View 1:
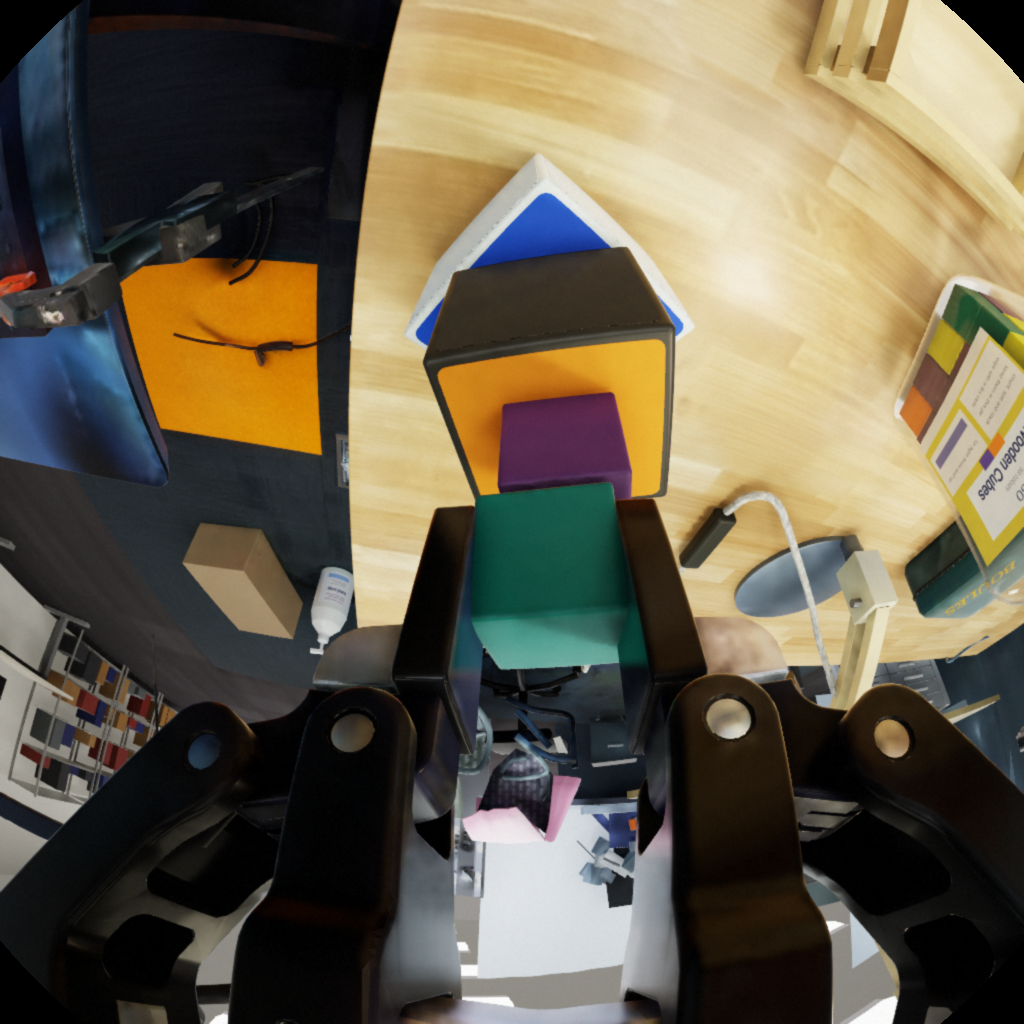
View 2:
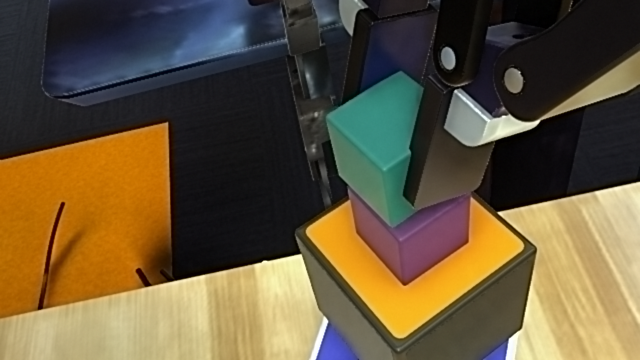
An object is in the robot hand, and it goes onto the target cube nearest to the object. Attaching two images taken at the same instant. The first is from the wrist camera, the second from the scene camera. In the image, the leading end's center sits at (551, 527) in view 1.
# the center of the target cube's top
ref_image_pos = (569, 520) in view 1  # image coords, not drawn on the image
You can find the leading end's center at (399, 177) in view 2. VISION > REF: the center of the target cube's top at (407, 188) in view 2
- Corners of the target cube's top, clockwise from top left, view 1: (495, 484), (633, 471), (630, 550), (518, 560)
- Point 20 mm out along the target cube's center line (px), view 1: (575, 609)
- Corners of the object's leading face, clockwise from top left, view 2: (338, 175), (405, 130), (464, 179), (392, 229)
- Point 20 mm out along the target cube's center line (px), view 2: (404, 141)
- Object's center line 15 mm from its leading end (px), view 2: (395, 142)
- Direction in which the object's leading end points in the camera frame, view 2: [0.17, 0.61, 0.77]
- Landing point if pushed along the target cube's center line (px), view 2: (399, 180)
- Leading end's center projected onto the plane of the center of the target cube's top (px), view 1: (551, 522)
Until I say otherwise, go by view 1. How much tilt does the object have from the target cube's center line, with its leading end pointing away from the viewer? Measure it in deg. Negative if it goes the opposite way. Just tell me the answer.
-1
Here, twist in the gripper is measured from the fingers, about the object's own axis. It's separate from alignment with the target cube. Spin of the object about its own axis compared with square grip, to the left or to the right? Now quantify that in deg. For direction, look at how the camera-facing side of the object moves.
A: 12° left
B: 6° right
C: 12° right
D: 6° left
D
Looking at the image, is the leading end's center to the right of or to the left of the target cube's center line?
Left
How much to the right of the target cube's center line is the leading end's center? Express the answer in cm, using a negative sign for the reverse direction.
-0.38
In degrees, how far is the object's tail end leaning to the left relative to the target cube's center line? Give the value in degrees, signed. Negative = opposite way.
1
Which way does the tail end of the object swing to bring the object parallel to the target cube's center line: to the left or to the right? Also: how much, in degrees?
1° right
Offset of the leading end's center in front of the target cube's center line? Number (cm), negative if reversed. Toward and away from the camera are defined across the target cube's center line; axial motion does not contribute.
-0.01
